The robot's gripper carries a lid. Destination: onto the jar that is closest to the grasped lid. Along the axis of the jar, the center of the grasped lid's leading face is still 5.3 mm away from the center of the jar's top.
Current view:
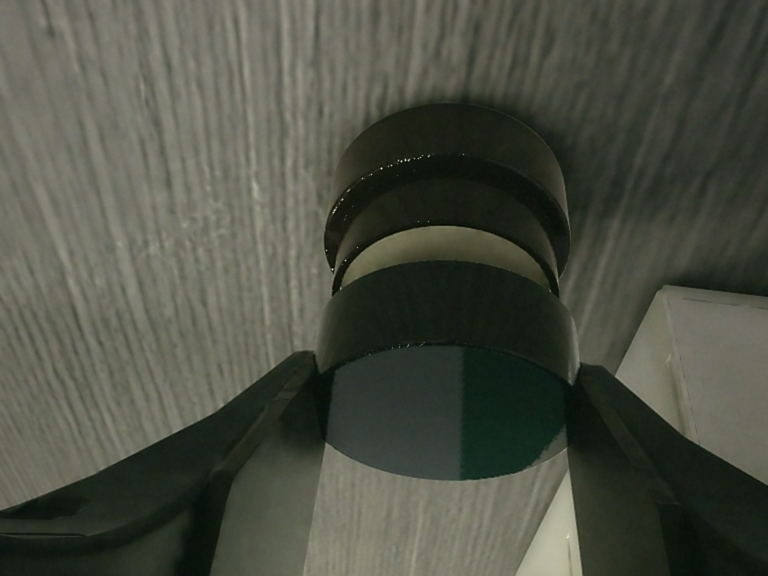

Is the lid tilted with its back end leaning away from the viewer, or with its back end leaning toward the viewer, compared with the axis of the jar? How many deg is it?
5° away
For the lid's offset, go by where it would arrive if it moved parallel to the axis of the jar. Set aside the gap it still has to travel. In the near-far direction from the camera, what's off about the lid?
It's too far from the camera.
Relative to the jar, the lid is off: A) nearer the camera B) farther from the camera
B
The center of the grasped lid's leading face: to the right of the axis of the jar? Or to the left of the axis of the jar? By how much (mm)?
0 mm
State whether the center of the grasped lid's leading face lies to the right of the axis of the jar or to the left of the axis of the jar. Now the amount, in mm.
0 mm
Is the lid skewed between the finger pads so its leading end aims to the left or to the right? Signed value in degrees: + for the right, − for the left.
0
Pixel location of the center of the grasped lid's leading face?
(445, 342)
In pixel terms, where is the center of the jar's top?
(444, 304)
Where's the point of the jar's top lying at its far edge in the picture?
(442, 374)
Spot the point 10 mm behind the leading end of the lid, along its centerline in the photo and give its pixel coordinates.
(444, 391)
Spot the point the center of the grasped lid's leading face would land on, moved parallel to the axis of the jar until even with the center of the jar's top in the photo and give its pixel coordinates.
(446, 319)
